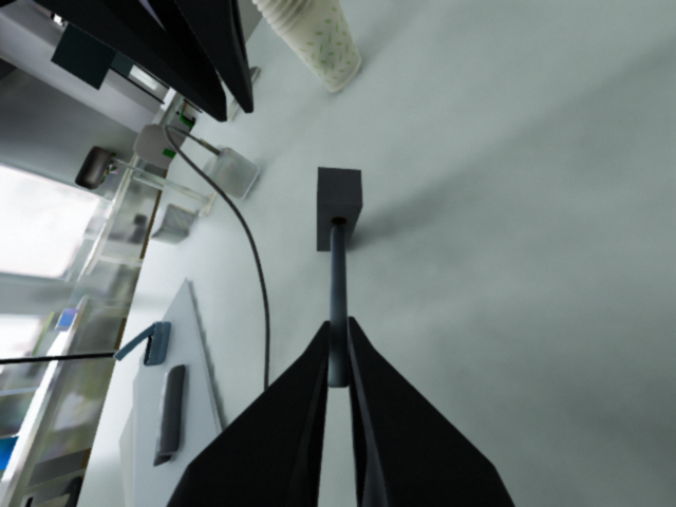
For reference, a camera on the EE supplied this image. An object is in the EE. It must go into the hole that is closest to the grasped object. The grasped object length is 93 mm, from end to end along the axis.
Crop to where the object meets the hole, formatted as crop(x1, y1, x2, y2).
crop(290, 180, 400, 290)
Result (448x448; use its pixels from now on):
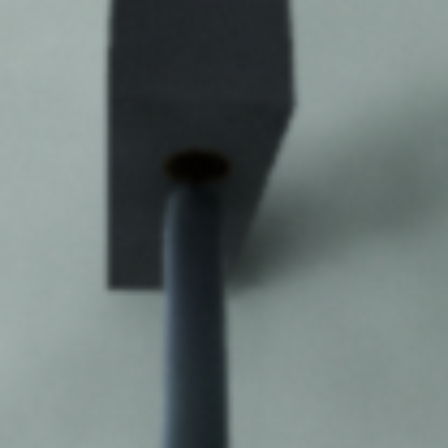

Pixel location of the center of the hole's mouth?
[197, 167]

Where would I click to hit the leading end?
[195, 200]

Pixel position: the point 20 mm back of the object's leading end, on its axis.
[195, 295]

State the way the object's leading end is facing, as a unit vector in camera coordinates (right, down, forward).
[0.00, -0.83, 0.56]

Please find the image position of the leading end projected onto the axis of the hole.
[197, 176]

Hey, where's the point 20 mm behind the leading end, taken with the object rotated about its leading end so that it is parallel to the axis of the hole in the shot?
[195, 308]

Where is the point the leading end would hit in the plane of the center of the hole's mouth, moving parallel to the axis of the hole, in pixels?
[195, 191]

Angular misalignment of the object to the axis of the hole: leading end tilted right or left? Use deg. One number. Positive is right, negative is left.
0

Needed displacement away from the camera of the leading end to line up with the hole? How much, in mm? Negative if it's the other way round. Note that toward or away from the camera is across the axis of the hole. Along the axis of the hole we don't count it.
-8.5

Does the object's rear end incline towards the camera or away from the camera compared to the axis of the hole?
Towards
